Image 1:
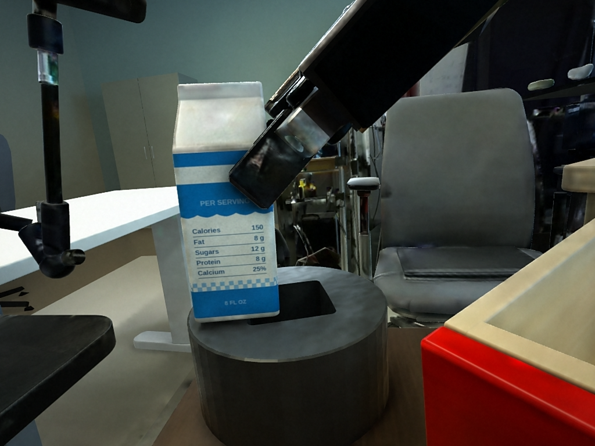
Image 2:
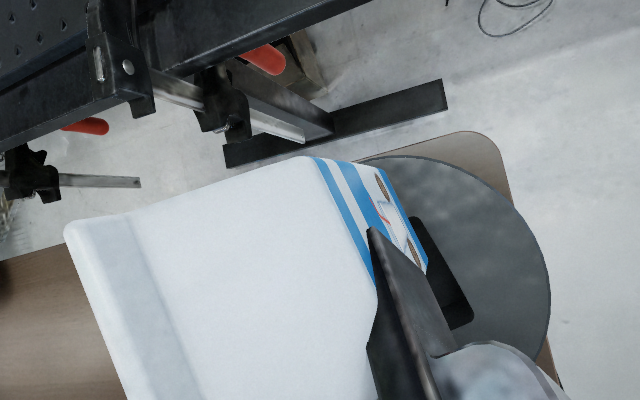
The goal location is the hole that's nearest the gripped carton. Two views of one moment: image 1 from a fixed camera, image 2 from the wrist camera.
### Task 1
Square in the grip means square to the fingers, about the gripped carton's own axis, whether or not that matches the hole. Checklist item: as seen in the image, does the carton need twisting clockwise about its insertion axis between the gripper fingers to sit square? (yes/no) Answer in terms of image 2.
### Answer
No
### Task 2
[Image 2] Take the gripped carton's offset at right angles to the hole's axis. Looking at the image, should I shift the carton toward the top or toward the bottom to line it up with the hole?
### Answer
Shift it toward the bottom of the image.
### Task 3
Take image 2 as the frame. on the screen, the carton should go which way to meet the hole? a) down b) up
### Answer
a
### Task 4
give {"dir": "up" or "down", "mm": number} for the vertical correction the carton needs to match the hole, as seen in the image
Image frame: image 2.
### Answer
{"dir": "down", "mm": 20.5}
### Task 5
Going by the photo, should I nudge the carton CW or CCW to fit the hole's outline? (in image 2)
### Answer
Nudge it 4° CCW.
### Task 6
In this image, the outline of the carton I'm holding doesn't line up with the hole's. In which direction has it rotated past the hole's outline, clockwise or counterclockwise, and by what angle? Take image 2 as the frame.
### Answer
Clockwise, 4°.
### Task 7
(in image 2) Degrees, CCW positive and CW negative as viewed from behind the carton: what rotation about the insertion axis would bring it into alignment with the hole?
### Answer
4°
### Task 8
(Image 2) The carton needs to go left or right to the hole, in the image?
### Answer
Right
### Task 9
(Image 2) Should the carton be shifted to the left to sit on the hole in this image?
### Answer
No
